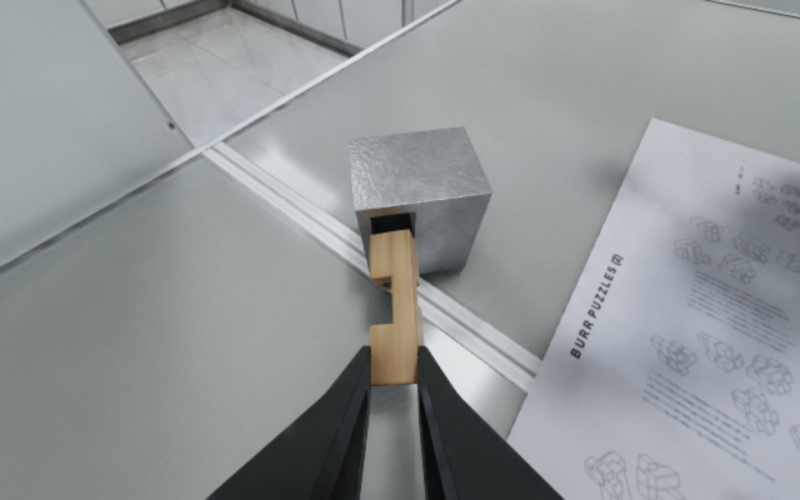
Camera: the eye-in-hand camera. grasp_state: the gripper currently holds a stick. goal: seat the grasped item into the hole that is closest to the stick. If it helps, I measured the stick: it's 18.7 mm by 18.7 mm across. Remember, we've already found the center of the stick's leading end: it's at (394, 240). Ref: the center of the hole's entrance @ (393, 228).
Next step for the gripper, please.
Swing the stick's tail end 7 degrees right and 6 degrees closer to the camera, pivoting on its leading end. Turn it 13 degrees clockwise, as seen from its tail end. Move the stick 5.2 mm closer to the camera. Then push it straight in.
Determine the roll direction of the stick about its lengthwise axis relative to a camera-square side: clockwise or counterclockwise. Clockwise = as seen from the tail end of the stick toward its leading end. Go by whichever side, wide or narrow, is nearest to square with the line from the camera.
counterclockwise
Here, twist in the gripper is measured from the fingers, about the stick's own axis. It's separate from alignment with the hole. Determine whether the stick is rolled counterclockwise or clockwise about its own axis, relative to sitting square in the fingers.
counterclockwise
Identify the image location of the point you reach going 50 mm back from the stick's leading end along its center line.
(398, 351)
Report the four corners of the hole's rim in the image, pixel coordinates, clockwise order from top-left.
(368, 217), (416, 211), (414, 238), (373, 244)
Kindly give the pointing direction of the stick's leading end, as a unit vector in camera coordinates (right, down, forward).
[-0.04, -0.90, 0.43]
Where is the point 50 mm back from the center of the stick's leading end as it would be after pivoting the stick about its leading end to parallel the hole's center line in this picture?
(413, 347)
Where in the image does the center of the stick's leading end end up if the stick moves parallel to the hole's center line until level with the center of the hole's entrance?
(393, 235)
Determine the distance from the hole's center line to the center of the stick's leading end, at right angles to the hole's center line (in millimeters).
5.3 mm
